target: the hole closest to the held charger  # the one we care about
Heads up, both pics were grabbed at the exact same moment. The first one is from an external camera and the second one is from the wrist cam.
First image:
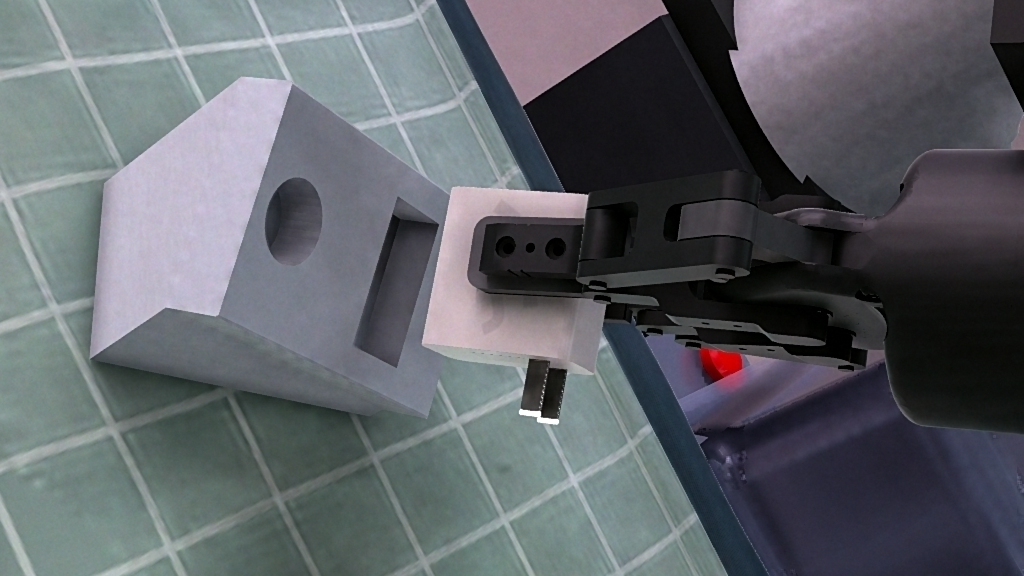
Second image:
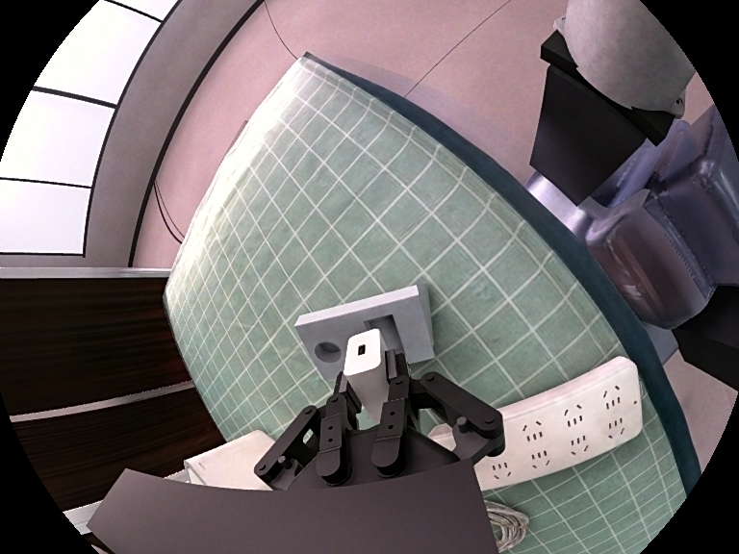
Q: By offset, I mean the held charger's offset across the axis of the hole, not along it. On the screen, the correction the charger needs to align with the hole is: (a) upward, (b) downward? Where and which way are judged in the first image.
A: (b) downward
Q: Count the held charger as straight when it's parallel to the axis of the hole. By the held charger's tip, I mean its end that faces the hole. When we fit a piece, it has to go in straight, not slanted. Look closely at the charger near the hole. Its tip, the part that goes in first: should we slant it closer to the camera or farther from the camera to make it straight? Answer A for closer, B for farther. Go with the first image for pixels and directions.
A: B
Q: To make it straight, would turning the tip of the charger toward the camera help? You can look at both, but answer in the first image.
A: No
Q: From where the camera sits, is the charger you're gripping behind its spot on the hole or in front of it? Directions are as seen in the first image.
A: In front
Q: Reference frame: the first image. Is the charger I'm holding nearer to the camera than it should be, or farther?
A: It's nearer than it should be.
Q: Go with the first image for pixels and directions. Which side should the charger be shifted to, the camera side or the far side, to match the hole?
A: The far side, 7.1 mm.
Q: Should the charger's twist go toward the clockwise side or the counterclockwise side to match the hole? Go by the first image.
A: clockwise
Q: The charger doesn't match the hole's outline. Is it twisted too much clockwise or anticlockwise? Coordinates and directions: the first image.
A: anticlockwise
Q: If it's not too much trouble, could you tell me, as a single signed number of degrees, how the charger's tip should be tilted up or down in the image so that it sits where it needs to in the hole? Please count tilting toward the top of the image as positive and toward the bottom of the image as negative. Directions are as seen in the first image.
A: +3.1°
